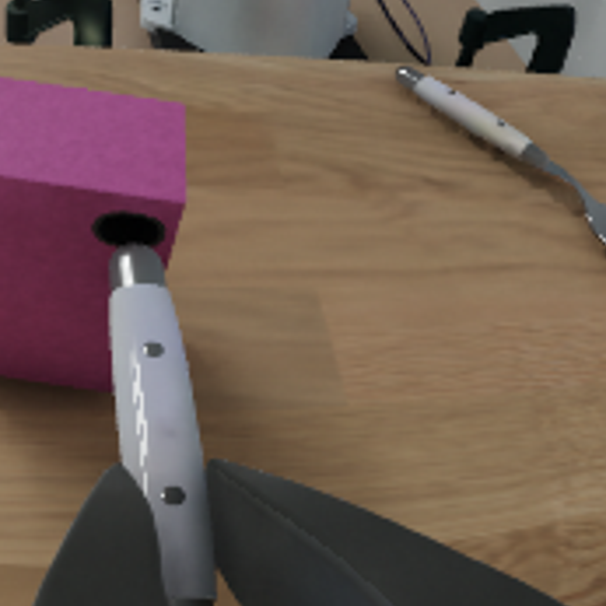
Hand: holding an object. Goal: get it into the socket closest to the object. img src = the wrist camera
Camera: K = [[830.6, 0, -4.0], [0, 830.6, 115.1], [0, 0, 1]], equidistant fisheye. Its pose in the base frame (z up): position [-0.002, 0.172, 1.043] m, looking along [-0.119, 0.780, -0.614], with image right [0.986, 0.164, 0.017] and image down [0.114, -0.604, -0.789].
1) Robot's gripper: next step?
Swing the object's rear end 9° left, pivoting on its leading end. Move the object 1.1 mm left and 5.0 mm farther from the camera. Then push it straight in.
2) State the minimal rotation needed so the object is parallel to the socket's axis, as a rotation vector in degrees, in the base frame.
[2, 0, -9]
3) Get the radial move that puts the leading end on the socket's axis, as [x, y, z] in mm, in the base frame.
[-0.6, 0.0, -5.1]
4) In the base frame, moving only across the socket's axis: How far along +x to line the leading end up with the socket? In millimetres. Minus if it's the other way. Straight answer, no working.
-0.6
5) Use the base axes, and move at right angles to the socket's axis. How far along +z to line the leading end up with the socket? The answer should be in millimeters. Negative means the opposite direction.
-5.1
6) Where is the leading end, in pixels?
[132, 247]
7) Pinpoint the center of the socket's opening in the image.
[129, 230]
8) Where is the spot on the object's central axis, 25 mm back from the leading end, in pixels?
[145, 332]
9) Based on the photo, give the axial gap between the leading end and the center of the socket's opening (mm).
10.3
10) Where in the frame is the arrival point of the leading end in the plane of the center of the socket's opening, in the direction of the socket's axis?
[134, 216]
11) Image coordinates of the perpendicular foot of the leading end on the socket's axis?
[126, 262]
